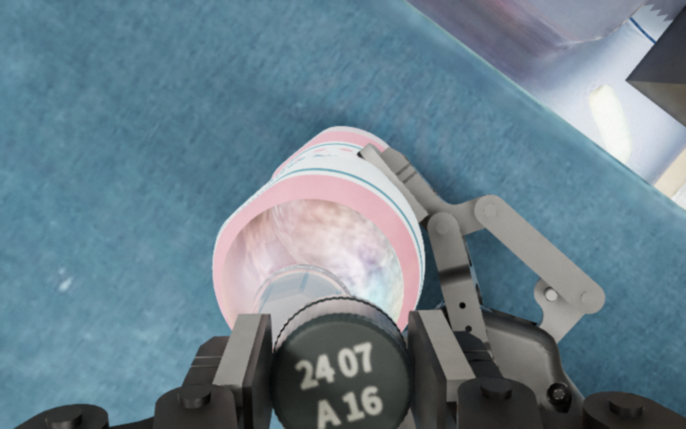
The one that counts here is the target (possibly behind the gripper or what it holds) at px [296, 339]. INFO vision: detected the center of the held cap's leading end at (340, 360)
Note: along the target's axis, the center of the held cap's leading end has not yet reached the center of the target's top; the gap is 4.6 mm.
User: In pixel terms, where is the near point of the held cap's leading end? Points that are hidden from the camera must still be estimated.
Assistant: (353, 295)

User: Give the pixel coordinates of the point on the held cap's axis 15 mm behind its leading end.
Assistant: (341, 381)

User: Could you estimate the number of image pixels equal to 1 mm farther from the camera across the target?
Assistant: 4.0

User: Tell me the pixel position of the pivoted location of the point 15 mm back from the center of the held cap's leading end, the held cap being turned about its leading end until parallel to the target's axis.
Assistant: (336, 390)

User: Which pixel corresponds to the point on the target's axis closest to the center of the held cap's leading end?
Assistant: (293, 347)

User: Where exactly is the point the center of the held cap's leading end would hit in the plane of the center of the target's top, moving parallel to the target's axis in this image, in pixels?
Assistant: (341, 352)

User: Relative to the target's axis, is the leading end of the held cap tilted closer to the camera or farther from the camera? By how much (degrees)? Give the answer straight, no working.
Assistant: farther, 8.2°
